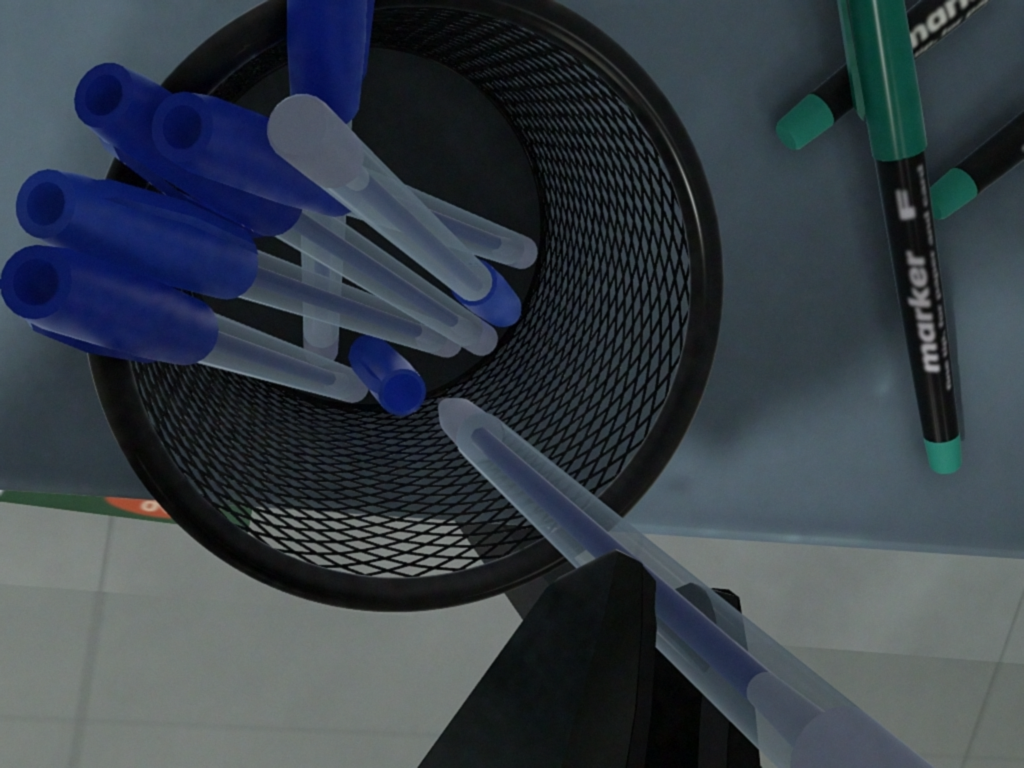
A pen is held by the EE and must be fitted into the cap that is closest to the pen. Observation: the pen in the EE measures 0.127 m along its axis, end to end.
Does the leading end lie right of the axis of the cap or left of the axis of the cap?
right
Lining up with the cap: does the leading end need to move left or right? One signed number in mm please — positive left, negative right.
1.1
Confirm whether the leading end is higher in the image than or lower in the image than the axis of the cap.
higher
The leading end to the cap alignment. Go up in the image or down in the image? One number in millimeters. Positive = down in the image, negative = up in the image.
5.3
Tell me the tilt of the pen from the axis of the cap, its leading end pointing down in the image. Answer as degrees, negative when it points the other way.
1
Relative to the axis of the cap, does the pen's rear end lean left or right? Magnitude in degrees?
right, 1°
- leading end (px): [438, 399]
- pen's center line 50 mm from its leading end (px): [536, 487]
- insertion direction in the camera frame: [-0.29, -0.23, 0.93]
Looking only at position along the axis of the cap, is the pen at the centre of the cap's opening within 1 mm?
no
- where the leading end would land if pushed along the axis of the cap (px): [407, 365]
